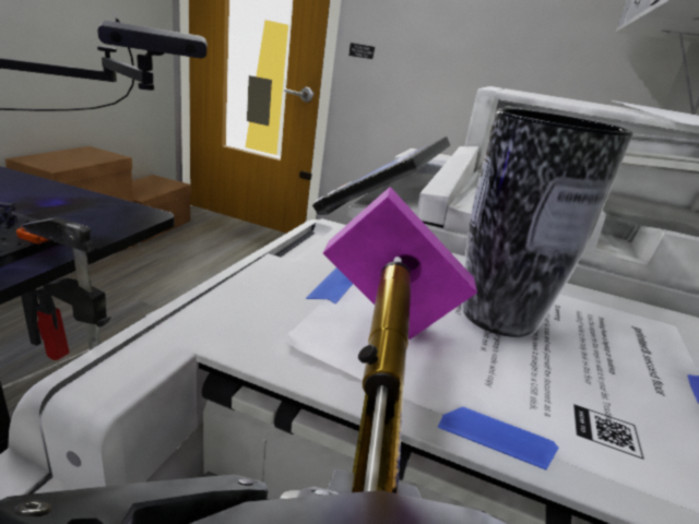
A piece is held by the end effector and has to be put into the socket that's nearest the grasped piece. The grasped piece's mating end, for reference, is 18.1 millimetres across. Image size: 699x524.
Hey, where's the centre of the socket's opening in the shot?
(405, 269)
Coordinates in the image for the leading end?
(397, 260)
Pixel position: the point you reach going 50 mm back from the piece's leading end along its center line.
(392, 299)
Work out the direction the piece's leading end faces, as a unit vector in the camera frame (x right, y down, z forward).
[0.15, -0.45, 0.88]
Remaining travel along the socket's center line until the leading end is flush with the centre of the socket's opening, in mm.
0 mm
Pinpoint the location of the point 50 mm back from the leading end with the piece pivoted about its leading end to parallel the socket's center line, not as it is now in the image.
(393, 295)
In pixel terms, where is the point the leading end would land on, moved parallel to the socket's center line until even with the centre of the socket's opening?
(397, 259)
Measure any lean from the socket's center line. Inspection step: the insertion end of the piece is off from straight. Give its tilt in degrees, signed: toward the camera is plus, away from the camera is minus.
2.9°
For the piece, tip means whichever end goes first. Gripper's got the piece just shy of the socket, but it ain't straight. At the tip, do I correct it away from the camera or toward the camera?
Away
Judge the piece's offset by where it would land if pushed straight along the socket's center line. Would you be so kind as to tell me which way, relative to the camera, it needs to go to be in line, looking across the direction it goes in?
Away from the camera
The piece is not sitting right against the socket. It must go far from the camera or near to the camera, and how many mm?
Far from the camera, by 6 mm.
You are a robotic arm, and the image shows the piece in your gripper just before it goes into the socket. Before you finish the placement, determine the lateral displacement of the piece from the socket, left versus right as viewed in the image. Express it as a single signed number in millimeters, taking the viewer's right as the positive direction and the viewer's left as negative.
-6 mm
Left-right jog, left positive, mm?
-6 mm
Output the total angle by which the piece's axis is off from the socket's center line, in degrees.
2.9°
